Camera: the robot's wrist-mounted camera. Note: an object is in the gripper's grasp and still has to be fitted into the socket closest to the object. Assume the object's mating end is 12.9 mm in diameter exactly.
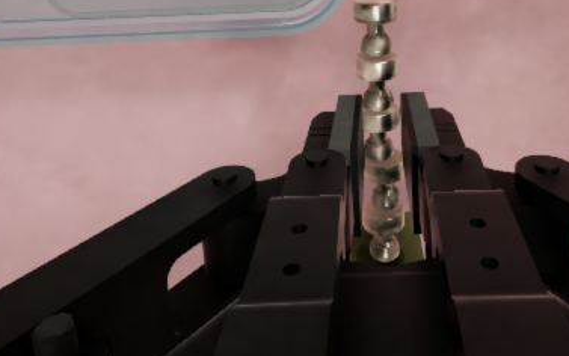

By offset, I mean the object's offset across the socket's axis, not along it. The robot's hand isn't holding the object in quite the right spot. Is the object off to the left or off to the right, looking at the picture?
It's off to the right.
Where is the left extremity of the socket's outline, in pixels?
(354, 259)
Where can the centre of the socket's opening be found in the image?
(379, 258)
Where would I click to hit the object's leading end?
(385, 254)
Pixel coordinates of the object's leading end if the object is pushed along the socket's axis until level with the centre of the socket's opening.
(385, 258)
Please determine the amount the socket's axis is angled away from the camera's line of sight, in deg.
41
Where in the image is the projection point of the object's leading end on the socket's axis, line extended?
(379, 255)
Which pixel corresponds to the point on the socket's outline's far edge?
(378, 238)
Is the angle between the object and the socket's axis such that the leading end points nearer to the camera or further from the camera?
nearer
